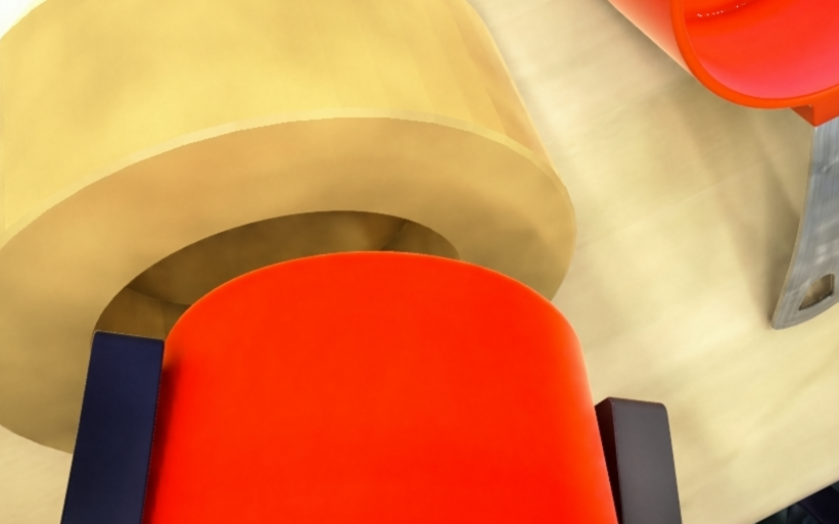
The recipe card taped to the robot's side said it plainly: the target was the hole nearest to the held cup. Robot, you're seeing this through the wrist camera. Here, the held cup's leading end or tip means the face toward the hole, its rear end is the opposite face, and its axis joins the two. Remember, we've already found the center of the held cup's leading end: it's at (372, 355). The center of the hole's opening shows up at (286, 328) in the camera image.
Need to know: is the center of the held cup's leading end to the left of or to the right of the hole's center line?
right
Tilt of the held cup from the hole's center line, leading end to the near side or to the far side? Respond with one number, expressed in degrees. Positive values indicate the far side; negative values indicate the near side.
+2
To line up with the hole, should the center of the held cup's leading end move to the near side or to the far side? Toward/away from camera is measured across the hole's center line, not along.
far side
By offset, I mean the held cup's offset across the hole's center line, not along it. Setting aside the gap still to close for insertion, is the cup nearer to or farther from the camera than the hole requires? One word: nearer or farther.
nearer
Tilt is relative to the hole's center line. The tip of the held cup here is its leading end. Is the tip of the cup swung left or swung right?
It's swung right.
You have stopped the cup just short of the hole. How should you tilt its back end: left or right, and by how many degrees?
Right, 14°
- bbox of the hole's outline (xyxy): [90, 210, 466, 418]
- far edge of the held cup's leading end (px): (385, 436)
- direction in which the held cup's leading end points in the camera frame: [-0.01, -0.79, 0.62]
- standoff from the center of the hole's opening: 12.6 mm
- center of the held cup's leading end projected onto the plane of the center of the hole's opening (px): (348, 273)
